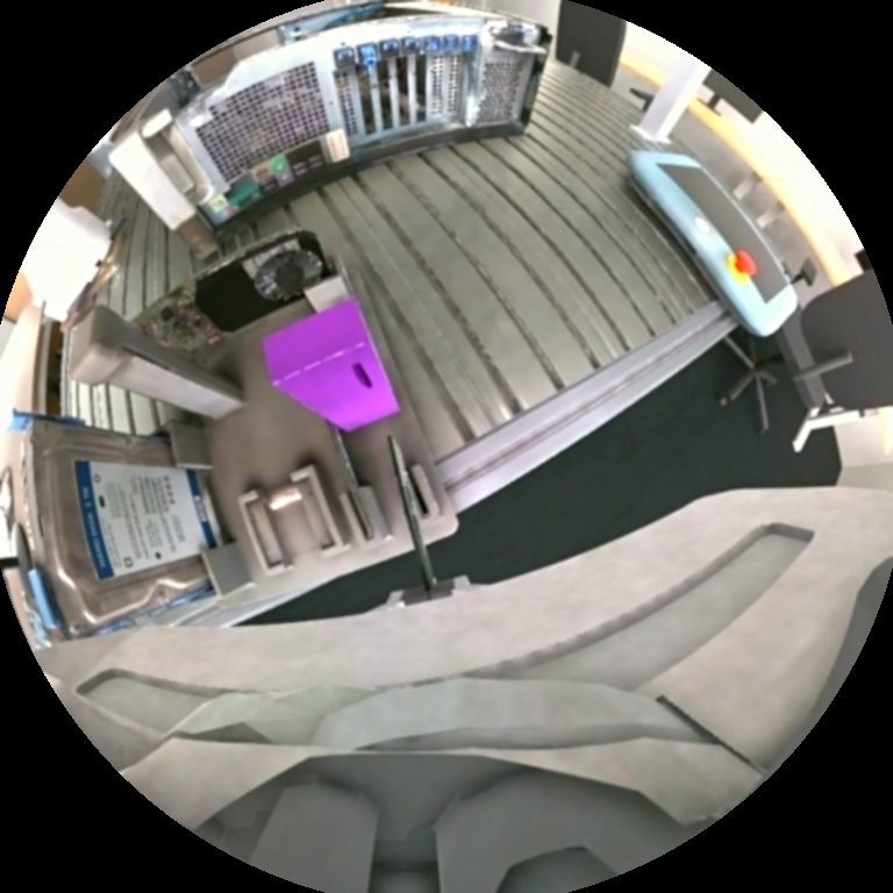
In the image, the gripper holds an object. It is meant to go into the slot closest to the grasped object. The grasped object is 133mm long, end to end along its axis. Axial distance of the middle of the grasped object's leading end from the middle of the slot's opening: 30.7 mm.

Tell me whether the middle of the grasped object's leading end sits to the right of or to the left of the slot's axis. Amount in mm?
2.8 mm right
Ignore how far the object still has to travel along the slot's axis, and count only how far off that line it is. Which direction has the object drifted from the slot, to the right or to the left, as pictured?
It has drifted to the right.
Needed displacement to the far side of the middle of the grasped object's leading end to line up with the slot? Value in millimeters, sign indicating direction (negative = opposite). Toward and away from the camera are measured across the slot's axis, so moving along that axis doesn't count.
-3.2
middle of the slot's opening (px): (362, 377)
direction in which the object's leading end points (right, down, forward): [-0.25, -0.96, 0.13]
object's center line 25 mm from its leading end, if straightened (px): (416, 497)
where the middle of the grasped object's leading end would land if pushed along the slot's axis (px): (369, 377)
